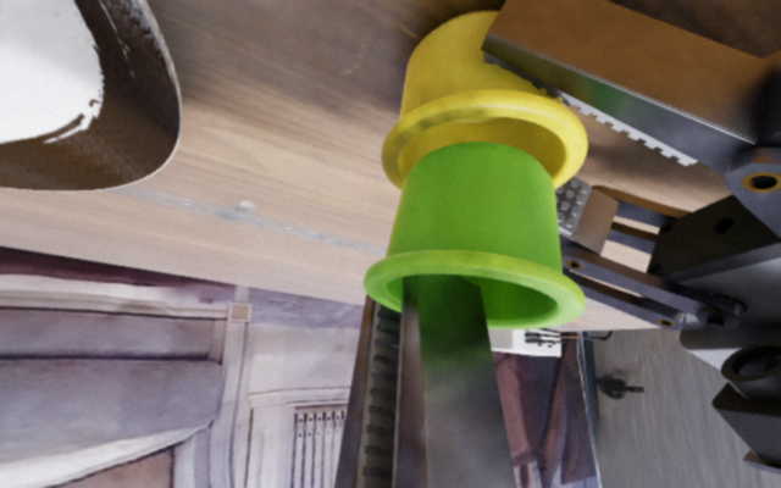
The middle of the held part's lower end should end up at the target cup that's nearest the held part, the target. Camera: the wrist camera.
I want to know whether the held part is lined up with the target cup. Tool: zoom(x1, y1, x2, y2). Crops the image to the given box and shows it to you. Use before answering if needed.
zoom(280, 40, 590, 350)
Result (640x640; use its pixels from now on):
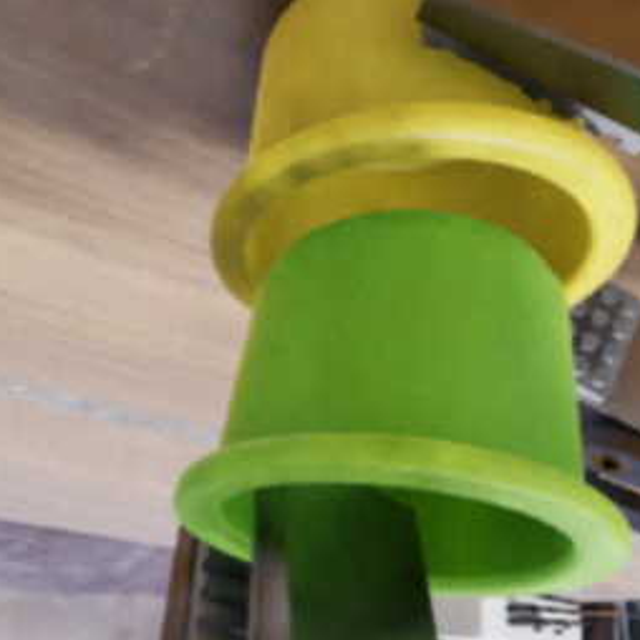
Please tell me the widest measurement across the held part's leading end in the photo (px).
282 px
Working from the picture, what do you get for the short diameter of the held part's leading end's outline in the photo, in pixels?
157 px
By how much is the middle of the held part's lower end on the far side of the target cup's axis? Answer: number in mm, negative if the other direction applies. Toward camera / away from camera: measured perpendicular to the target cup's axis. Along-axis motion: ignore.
-0.6
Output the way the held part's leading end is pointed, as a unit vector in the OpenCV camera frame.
[0.16, -0.91, 0.39]
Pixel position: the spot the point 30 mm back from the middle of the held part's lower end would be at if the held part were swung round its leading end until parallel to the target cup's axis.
(406, 519)
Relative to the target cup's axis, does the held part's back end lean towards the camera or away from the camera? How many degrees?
Towards, 5.7 degrees
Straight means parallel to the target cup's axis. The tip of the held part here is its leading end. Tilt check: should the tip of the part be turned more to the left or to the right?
left
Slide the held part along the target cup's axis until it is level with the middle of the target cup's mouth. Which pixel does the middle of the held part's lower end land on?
(405, 266)
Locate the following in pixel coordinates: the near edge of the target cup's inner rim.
(409, 161)
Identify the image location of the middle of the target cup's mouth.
(409, 269)
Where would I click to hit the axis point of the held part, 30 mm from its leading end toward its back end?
(388, 512)
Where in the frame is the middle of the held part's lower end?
(405, 298)
